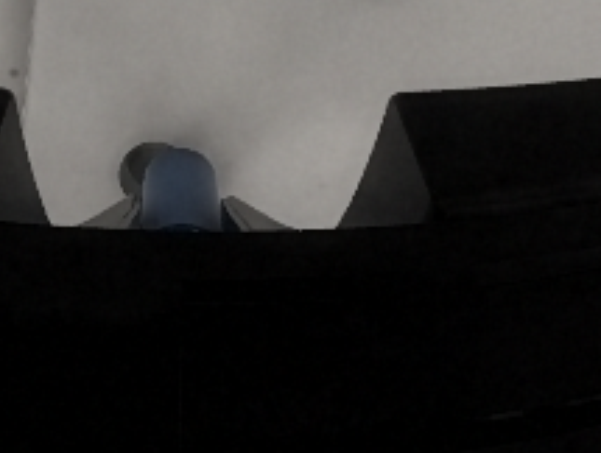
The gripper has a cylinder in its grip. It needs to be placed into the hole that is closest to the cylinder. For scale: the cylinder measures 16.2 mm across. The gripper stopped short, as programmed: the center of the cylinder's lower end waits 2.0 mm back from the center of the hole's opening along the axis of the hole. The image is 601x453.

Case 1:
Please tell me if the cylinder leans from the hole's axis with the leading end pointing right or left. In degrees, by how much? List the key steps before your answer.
Leading end at [180, 180]
30 mm back along its center line: [180, 226]
If it were straight, that would be at [170, 225]
The difference has a component of 10.4 px right
At about 5.24 px/mm, that's 10.4 / 5.24 = 2.0 mm
Its tail end leans asin(2.0 / 30) = 4° that way, so its leading end points left
=> Left, 4°

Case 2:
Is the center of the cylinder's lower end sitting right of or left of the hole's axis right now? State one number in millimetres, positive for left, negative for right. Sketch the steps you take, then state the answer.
Leading end at [180, 180], hole at [155, 176]
Gap along the axis ≈ 2.0 mm
Pushed straight in, it lands at [180, 178]
Its miss has a component of 24.8 px right
Scale that way ≈ 4.4 px/mm
Offset = 24.8 / 4.4 = 5.6 mm
=> -5.6
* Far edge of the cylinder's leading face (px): [171, 212]
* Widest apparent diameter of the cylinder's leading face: 72 px
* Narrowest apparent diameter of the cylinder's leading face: 65 px
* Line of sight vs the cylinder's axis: 18°
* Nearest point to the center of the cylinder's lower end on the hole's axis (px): [154, 179]
